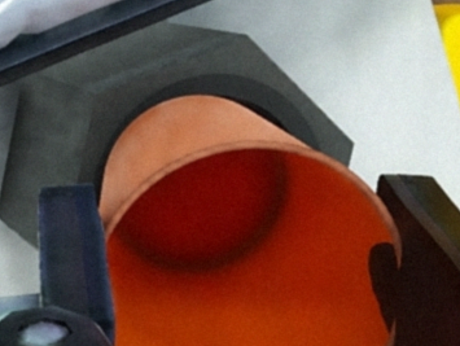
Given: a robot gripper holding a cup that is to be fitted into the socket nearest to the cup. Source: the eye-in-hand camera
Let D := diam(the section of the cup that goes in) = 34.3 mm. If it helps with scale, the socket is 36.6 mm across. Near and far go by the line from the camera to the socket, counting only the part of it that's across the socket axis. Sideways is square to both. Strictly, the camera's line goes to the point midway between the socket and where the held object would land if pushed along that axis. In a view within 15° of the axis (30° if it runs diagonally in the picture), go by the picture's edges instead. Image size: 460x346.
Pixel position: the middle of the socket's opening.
(211, 201)
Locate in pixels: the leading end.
(193, 183)
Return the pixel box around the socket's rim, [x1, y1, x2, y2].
[110, 95, 307, 305]
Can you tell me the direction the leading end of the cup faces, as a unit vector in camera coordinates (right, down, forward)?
[-0.04, -0.29, 0.96]
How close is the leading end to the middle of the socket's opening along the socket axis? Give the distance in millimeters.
7 mm
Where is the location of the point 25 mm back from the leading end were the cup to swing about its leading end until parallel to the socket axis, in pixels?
(262, 213)
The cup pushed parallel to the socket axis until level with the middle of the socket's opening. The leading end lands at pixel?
(177, 176)
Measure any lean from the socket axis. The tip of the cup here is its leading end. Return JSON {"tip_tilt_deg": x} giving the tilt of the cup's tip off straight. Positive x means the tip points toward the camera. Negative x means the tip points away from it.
{"tip_tilt_deg": -12}
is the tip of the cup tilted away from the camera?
yes
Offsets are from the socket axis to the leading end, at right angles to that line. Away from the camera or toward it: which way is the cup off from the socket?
toward
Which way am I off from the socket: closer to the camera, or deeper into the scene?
Closer to the camera.
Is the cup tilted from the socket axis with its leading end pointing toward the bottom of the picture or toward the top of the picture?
up
